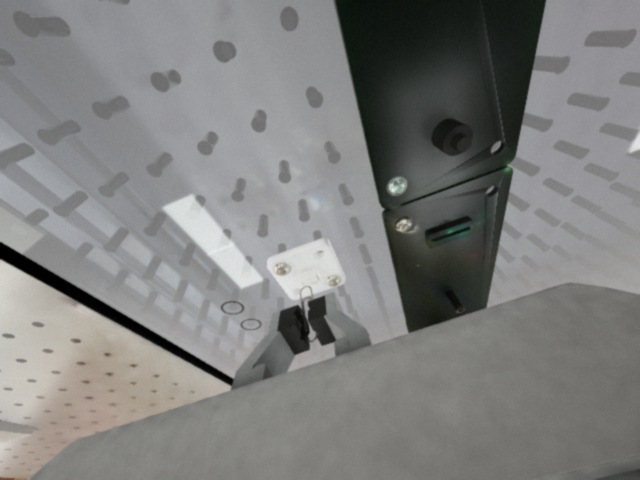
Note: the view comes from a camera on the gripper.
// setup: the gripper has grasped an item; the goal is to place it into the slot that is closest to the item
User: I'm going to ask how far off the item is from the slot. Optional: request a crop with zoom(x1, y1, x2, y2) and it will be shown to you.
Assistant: zoom(250, 240, 350, 340)
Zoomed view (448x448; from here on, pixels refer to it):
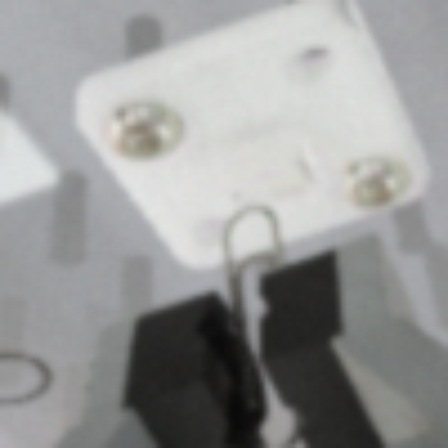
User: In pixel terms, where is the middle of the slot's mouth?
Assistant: (269, 188)
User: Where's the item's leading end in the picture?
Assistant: (247, 207)
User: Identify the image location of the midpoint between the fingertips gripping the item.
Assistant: (263, 312)
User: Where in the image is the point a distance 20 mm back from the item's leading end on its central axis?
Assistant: (265, 339)
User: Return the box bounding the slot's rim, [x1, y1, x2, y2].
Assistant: [233, 172, 305, 204]
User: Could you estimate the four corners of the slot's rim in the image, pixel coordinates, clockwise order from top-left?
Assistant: (233, 195), (300, 172), (305, 182), (239, 204)
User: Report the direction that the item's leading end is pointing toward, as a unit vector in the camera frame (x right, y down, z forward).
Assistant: [-0.16, -0.65, 0.75]
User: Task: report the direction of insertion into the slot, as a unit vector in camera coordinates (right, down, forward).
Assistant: [-0.13, -0.63, 0.76]
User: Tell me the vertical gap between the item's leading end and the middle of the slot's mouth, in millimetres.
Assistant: 2.5
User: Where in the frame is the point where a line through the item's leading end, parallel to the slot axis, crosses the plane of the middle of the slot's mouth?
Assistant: (245, 193)
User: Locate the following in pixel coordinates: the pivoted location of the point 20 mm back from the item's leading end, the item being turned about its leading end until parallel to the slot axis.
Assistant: (261, 337)
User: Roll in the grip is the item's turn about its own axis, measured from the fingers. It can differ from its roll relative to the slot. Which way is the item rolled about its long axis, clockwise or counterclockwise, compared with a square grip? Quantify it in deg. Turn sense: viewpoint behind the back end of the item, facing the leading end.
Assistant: Can't tell exactly from this view: somewhere between 17.0 degrees clockwise and 12.0 degrees counterclockwise. I'd look again from closer, or from another side.
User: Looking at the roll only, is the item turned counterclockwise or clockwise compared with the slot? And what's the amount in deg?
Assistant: Hard to tell from this view: probably between 14.0 degrees clockwise and 15.0 degrees counterclockwise. I'd look again from closer, or from another side.
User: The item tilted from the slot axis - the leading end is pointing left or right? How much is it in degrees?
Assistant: 1.4 degrees left
